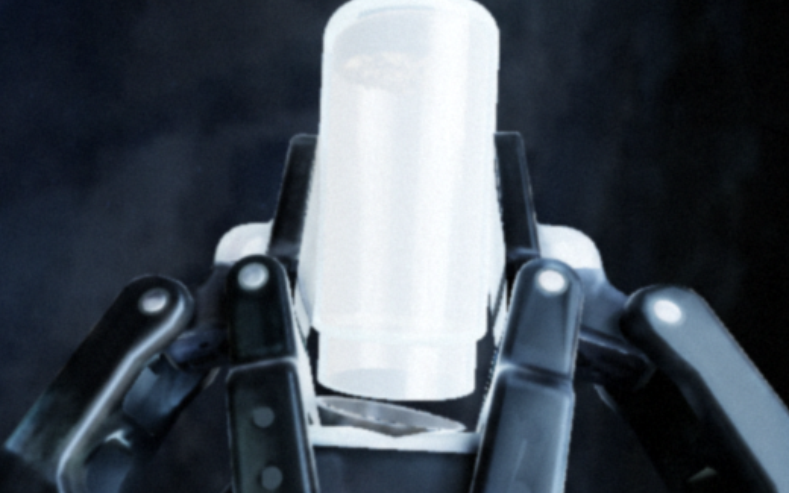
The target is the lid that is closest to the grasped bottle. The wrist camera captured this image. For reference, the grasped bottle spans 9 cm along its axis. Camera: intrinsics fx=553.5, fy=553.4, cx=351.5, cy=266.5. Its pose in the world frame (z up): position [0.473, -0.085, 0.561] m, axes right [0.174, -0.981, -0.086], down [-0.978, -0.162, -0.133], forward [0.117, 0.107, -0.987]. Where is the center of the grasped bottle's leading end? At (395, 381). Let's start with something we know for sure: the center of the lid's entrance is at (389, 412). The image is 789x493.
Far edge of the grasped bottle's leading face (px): (396, 367)
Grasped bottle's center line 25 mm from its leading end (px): (399, 281)
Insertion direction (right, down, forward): [-0.17, 0.98, -0.12]
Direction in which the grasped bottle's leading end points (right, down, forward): [-0.04, 1.00, 0.01]
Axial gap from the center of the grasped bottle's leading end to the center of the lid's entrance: 10 mm
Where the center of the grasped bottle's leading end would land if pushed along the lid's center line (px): (388, 423)
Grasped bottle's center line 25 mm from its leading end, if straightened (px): (411, 283)
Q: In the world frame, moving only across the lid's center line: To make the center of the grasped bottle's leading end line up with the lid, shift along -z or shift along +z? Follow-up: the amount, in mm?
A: Hard to tell from this view: somewhere between 29 mm -z and 13 mm -z. I'd look again from closer, or from another side.
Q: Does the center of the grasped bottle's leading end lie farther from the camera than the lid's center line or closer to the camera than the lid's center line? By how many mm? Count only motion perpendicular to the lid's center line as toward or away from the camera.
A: Hard to tell from this view: probably between 27 mm closer and 12 mm closer. I'd look again from closer, or from another side.
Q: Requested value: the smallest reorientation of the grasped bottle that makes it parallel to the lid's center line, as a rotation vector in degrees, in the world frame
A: [0, 8, -7]
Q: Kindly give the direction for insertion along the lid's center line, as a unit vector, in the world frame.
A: [-1.00, 0.00, 0.01]
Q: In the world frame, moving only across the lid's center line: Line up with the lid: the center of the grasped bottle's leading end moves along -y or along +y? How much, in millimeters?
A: 0 mm
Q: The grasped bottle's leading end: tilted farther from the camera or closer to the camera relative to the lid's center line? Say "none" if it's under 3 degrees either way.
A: Farther
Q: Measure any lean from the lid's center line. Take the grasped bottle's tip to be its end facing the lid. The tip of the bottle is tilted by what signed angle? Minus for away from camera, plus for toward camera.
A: -8°
